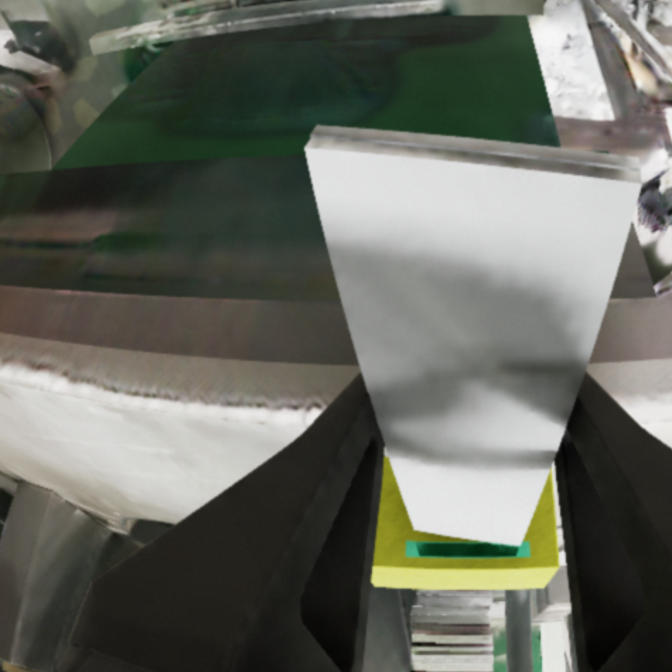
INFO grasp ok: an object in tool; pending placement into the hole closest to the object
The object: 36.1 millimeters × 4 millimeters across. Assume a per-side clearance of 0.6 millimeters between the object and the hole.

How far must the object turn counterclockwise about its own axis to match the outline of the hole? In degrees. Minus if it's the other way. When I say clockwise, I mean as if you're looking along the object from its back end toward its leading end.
9
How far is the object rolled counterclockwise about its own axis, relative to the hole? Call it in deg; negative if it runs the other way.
-9
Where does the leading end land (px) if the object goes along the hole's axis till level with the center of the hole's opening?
(467, 540)
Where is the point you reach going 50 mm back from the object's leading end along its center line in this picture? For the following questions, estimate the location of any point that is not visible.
(467, 487)
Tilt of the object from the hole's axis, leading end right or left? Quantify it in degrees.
0 degrees
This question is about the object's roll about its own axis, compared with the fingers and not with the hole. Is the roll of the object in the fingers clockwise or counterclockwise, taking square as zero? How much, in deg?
clockwise, 9 degrees
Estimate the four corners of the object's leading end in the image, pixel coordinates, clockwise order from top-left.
(416, 519), (521, 535), (520, 546), (413, 529)
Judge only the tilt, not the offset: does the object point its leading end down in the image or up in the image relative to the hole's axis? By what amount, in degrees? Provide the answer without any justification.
up, 1 degree
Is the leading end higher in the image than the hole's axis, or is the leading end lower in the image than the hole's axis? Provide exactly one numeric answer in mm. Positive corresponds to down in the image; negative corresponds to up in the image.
-3.9
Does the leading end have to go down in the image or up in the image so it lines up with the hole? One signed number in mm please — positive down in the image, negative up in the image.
3.9
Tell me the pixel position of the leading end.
(467, 533)
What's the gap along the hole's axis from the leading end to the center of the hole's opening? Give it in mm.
Can't tell exactly from nearly end-on: probably 0 to 14 mm. A look from the side would settle it.
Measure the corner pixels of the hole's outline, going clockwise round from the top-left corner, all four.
(414, 542), (521, 542), (521, 556), (413, 555)
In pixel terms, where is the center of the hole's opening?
(467, 550)
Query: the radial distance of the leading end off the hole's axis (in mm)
3.9 mm
